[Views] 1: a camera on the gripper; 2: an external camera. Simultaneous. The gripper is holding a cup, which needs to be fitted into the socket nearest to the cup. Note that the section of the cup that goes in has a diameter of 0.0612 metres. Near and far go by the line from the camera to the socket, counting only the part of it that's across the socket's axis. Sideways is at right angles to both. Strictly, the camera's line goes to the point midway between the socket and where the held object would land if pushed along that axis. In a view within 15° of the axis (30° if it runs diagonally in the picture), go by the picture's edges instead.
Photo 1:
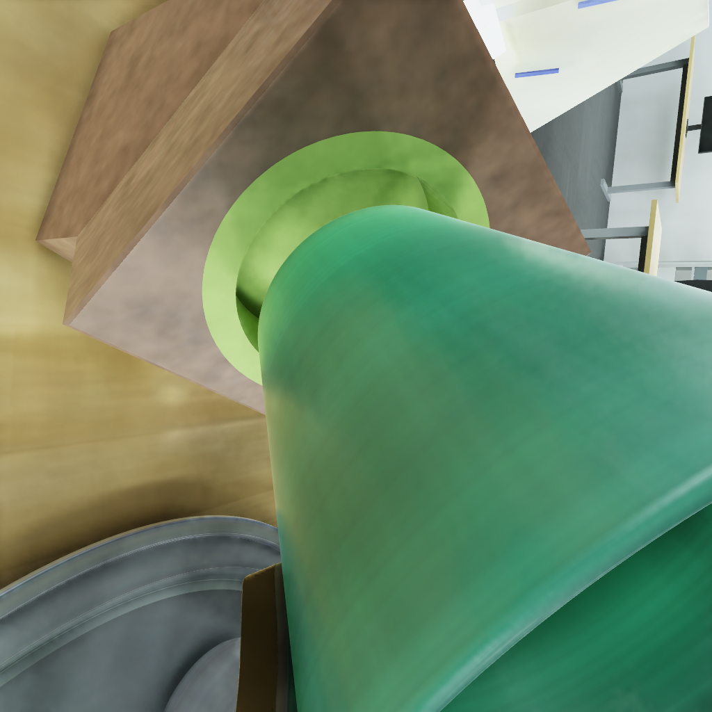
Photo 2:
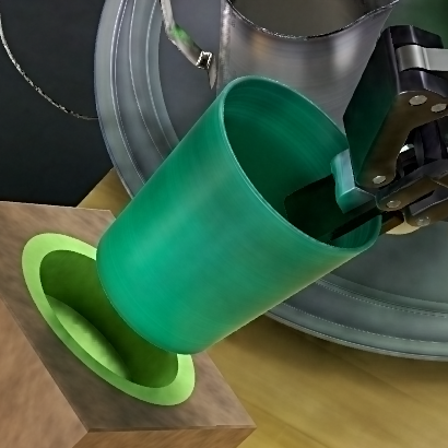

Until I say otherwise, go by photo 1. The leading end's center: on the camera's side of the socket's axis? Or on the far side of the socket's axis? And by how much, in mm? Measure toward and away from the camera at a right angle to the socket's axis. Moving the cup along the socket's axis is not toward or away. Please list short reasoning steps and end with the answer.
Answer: Photo 1: leading end at (374,322), socket at (357,289)
Photo 2: leading end at (153,292), socket at (109,318)
Let g be the gap along the axis, d the offset away from photo 1's camera, and s the offset to the right in photo 1
s ≈ -0.8 mm
In photo 1 it looks 8.9 mm out along the axis: 0.63 g + 0.78 d = 8.9
In photo 2 it looks 17.8 mm out along the axis: 0.9 g + 0.28 d - 0.34 s = 17.8
Solving: g = 21.3 mm, d = -5.8 mm
=> 5.8 mm to the camera's side
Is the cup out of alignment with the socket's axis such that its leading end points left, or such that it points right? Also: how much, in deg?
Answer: 4° left
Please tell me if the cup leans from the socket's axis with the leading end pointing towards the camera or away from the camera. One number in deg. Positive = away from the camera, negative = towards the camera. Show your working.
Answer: If it were straight, the cup would be seen about 43° from end-on
It's seen about 35° from end-on
Its tail end leans 43 - 35 = 8° towards the camera, so its leading end points away from the camera
=> 8
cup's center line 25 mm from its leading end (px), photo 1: (421,379)
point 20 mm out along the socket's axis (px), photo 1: (384,332)
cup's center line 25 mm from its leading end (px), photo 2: (197,254)
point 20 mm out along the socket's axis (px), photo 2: (144,283)
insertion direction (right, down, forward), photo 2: [-0.64, 0.64, 0.42]
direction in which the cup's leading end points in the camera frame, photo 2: [-0.63, 0.55, 0.55]
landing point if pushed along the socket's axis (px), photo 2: (116,329)
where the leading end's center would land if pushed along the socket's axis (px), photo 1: (346,276)
